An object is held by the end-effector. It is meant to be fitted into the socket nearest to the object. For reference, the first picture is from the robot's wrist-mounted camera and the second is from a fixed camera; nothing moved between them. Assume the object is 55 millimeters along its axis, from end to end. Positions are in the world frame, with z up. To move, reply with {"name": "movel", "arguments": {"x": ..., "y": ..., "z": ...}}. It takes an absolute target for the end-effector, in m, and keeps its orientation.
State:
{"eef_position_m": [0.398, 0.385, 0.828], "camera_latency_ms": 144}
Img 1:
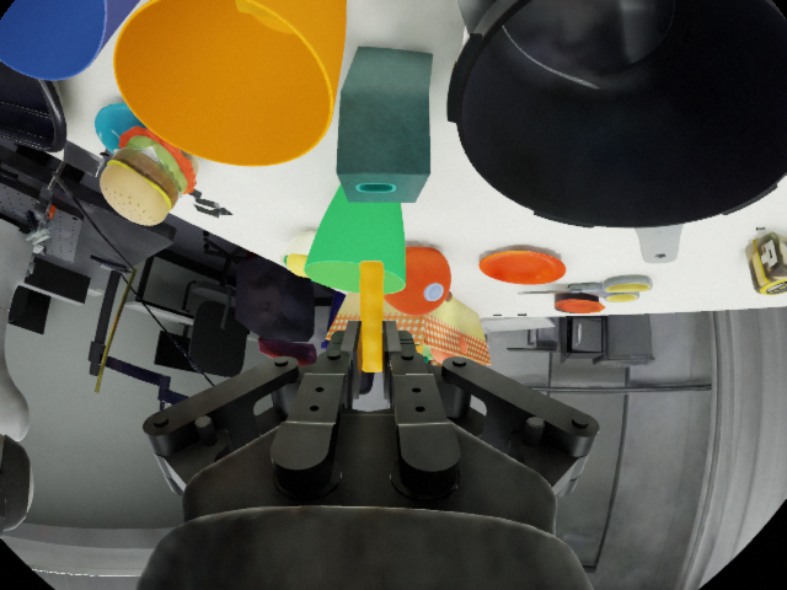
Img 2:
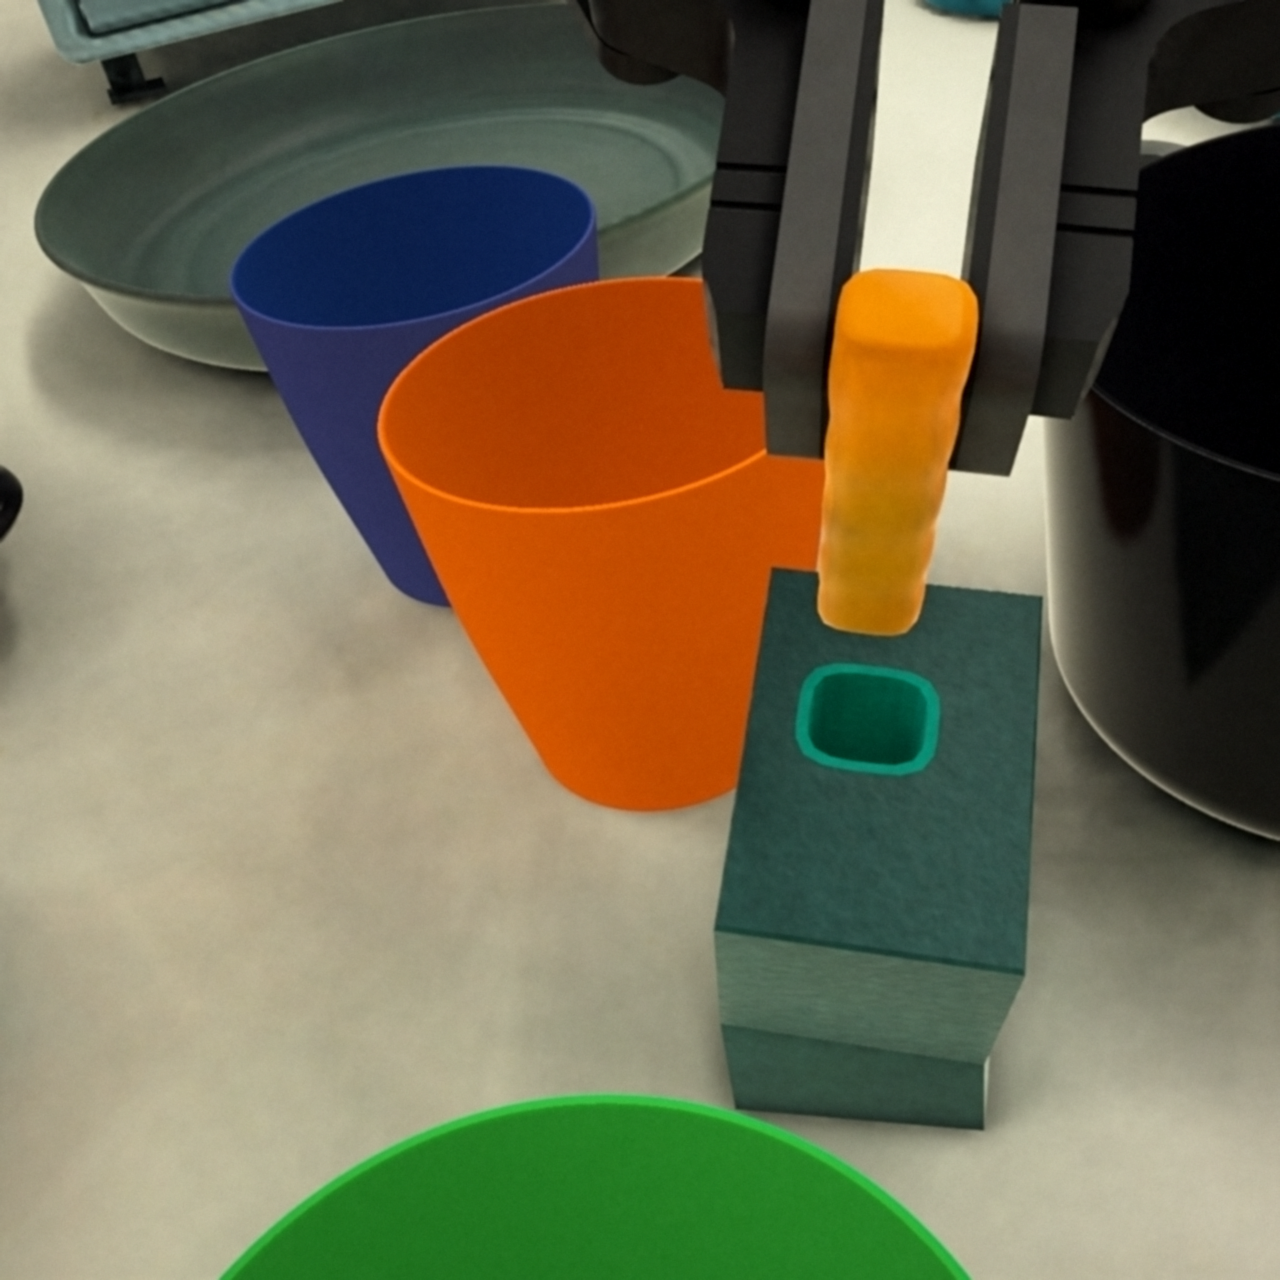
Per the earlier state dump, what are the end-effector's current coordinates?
[0.398, 0.385, 0.828]
